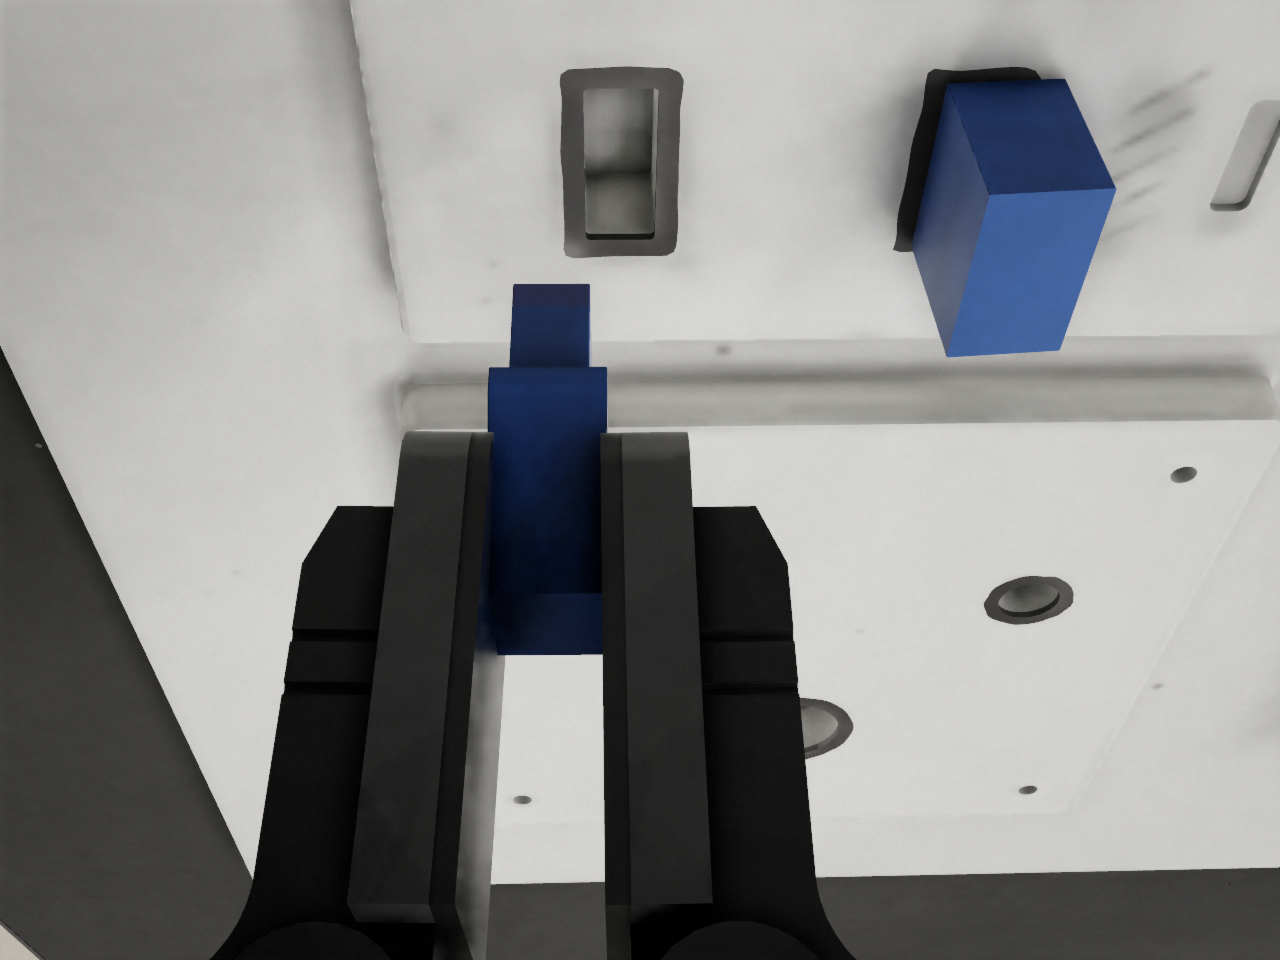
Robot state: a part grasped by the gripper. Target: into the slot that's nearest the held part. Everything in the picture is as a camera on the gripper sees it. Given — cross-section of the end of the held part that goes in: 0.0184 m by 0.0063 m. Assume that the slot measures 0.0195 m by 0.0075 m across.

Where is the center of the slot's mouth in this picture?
[620, 167]
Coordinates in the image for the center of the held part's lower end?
[555, 355]
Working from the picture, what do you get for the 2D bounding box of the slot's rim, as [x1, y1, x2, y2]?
[582, 87, 660, 240]
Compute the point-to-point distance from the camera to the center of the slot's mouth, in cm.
15.0 cm
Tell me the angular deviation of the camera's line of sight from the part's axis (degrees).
50
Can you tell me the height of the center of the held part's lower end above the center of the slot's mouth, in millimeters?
29.0
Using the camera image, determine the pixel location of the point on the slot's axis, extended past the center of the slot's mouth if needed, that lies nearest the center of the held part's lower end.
[627, 379]
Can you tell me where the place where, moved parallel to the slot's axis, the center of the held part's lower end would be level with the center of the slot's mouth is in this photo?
[558, 143]
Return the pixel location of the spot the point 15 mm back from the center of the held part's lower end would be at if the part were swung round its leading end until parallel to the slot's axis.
[554, 491]
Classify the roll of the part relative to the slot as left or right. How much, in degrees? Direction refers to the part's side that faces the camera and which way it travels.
0 degrees
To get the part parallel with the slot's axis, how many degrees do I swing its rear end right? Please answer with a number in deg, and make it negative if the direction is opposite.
1
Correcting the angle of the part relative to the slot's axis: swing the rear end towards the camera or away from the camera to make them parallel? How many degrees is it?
4 degrees towards
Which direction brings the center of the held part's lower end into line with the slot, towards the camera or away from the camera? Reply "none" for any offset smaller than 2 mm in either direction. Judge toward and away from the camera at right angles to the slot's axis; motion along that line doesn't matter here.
Away
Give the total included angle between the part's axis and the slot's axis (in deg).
4
